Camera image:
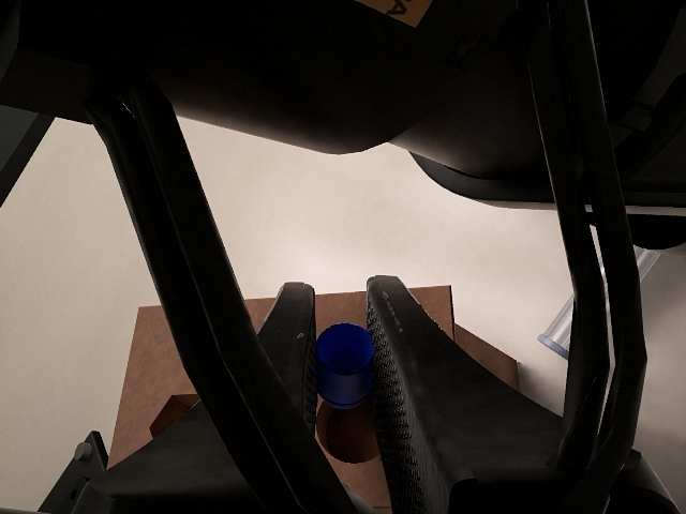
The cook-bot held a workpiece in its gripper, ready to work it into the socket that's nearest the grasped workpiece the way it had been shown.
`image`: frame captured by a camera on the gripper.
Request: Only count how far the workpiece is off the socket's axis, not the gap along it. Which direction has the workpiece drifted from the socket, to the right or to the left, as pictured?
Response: It has drifted to the left.
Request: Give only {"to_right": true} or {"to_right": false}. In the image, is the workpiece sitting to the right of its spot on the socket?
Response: {"to_right": false}
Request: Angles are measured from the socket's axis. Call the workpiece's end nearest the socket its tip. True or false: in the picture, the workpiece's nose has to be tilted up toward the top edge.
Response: True
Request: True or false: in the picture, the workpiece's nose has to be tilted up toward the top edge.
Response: True
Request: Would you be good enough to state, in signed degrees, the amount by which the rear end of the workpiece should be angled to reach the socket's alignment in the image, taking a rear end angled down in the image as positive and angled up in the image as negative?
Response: +9°
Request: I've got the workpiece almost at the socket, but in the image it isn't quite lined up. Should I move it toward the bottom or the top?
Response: bottom
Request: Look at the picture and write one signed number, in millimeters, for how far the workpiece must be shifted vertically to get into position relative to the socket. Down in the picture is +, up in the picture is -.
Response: +5.5 mm
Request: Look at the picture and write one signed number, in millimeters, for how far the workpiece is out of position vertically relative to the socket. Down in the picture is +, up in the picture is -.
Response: -5.5 mm
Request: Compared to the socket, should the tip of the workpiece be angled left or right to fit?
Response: Right.
